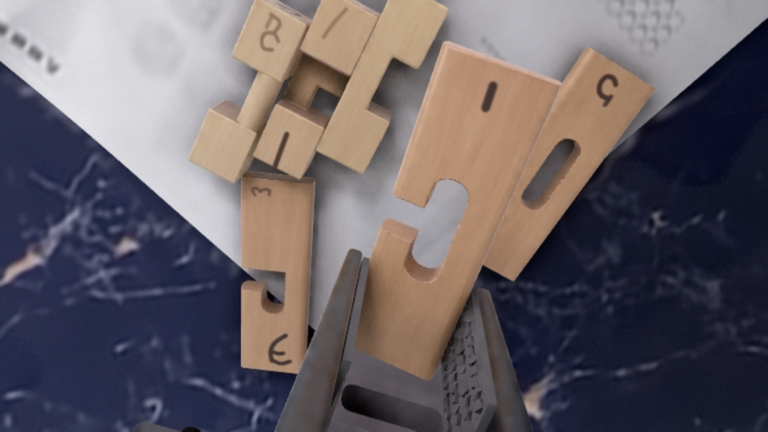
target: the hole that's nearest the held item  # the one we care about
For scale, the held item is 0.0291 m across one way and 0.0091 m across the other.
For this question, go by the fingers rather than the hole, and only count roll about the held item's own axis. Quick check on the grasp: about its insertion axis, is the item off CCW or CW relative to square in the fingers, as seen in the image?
CW

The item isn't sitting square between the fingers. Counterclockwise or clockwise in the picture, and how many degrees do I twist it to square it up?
Counterclockwise, 12°

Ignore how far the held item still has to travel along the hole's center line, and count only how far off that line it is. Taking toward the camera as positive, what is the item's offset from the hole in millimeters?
-1.8 mm

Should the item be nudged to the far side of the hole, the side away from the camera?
No

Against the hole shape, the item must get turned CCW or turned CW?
CCW

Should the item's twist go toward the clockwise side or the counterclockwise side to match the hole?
counterclockwise

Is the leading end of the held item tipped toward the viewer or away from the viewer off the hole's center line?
away

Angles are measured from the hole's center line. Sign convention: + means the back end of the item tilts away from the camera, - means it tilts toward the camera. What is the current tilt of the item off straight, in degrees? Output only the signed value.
-4

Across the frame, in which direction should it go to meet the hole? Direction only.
right

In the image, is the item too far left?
Yes

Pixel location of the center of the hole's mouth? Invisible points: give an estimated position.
[392, 409]

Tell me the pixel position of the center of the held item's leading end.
[388, 354]

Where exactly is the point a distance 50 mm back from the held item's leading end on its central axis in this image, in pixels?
[444, 210]

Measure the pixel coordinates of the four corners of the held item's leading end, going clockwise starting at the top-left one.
[349, 327], [436, 365], [430, 383], [339, 343]

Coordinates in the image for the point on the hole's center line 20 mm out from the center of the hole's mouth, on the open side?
[413, 357]

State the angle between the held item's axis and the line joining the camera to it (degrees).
52°

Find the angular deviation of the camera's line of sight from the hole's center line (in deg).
52°

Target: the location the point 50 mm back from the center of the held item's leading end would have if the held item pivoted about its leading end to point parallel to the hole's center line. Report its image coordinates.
[445, 206]

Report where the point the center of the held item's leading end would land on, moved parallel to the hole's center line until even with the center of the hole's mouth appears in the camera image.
[372, 397]

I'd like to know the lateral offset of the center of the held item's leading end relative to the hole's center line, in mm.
7.3 mm
